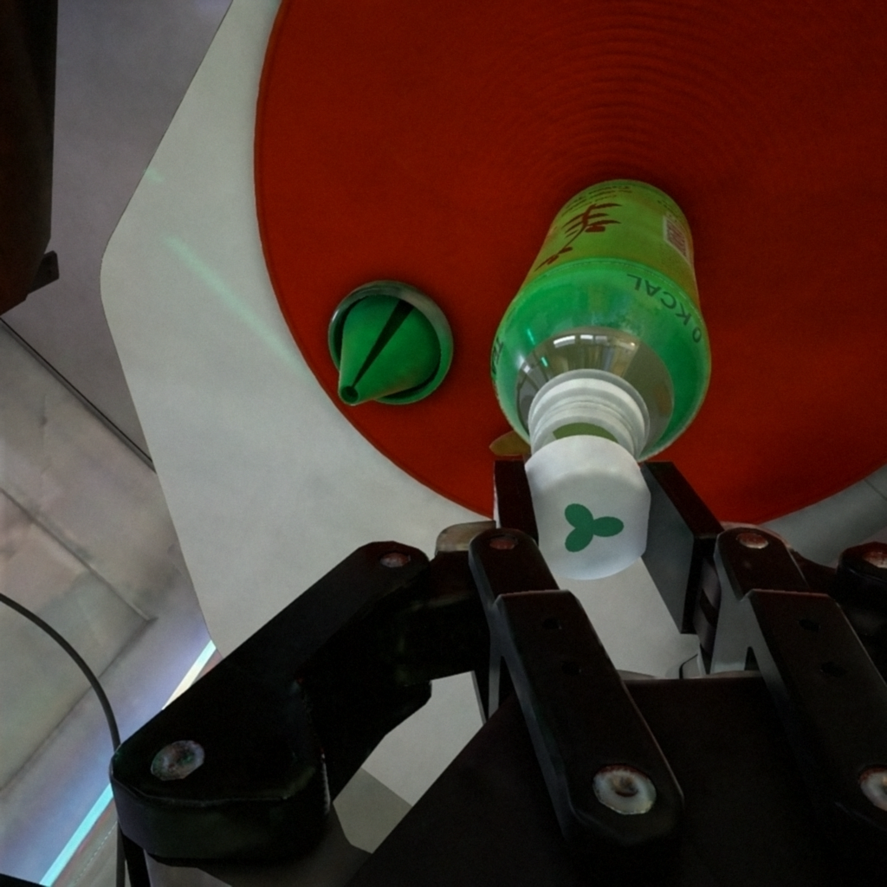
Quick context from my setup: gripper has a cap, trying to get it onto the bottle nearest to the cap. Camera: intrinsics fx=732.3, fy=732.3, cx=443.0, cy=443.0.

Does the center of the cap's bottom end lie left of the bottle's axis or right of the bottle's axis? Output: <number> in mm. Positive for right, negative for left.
+0.4
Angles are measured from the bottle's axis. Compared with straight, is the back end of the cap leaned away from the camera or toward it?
Toward the camera
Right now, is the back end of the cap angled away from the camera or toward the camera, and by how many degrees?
Toward the camera, 4.1 degrees
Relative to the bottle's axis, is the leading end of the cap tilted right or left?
Left
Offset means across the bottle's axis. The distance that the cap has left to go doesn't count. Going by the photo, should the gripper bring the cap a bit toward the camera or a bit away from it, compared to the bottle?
A bit toward the camera, 1.6 mm.
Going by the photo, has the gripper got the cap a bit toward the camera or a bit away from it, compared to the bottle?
A bit away from the camera, 1.6 mm.
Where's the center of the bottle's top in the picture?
(581, 459)
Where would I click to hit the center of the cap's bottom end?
(578, 489)
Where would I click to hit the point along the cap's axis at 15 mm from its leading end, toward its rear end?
(588, 524)
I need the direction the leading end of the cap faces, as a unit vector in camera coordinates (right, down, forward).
[0.01, -0.45, 0.89]
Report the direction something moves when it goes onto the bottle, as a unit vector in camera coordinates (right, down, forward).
[0.24, -0.49, 0.84]
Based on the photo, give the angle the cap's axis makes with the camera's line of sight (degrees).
31.8 degrees
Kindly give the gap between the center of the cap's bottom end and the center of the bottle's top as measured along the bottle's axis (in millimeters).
11.5 mm
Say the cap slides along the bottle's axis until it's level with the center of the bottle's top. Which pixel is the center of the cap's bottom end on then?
(582, 465)
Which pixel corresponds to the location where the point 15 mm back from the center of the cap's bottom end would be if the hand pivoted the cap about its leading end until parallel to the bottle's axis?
(572, 526)
